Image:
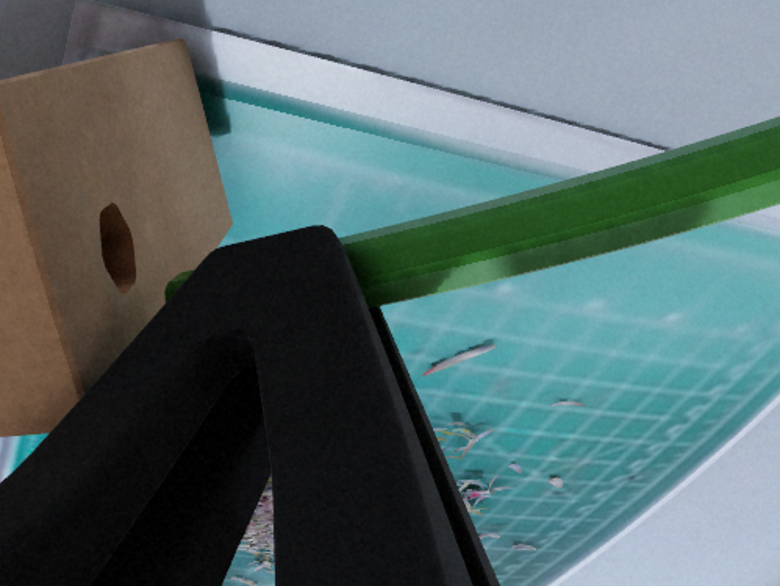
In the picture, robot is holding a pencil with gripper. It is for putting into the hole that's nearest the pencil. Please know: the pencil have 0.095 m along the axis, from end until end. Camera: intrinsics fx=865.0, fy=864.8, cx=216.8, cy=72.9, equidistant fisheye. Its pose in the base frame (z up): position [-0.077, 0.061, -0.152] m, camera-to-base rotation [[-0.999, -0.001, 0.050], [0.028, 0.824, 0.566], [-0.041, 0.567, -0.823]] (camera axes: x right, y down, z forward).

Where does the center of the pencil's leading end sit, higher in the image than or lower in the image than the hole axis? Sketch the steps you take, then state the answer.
Leading end at [180, 307], hole at [118, 247]
Gap along the axis ≈ 5.5 mm
Pushed straight in, it lands at [136, 314]
Its miss has a component of 68.8 px down in the image
Scale that way ≈ 8.62 px/mm
Offset = 68.8 / 8.62 = 8.0 mm
Answer: lower
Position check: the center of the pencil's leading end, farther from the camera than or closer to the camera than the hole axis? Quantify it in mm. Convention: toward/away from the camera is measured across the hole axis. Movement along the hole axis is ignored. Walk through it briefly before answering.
Leading end at [180, 307], hole at [118, 247]
Gap along the axis ≈ 5.5 mm
Pushed straight in, it lands at [136, 314]
Its miss has a component of 5.3 px farther from the camera
Scale that way ≈ 3.07 px/mm
Offset = 5.3 / 3.07 = 1.7 mm
Answer: farther, 1.7 mm
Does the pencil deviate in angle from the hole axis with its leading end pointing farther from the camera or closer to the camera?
farther
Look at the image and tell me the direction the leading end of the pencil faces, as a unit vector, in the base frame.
[0.87, 0.46, -0.16]
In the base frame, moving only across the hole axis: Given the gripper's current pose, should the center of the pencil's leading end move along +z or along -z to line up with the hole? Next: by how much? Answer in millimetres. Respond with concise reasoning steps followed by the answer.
Move down in the image ≈ -8.0 mm, along [-0.20, 0.67, 0.71]
Move farther from the camera ≈ -1.7 mm, along [-0.20, 0.68, -0.70]
z: -8.0 × 0.71 + -1.7 × -0.7 = -4.5 mm
Answer: -z, 4.5 mm
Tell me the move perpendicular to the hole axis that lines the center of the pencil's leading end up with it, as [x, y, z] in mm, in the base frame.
[1.9, -6.5, -4.5]
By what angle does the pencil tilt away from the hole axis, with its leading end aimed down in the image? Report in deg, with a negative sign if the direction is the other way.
1
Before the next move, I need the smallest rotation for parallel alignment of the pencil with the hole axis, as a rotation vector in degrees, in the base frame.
[3, -9, -11]
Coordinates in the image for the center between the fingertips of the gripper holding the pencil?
[293, 269]
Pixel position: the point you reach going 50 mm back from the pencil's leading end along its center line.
[628, 205]
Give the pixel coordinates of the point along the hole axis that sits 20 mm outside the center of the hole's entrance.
[287, 214]
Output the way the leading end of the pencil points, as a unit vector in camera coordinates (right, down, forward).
[-0.85, 0.28, 0.44]
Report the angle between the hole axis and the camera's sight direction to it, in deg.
69°
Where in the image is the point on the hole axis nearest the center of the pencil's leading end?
[163, 239]
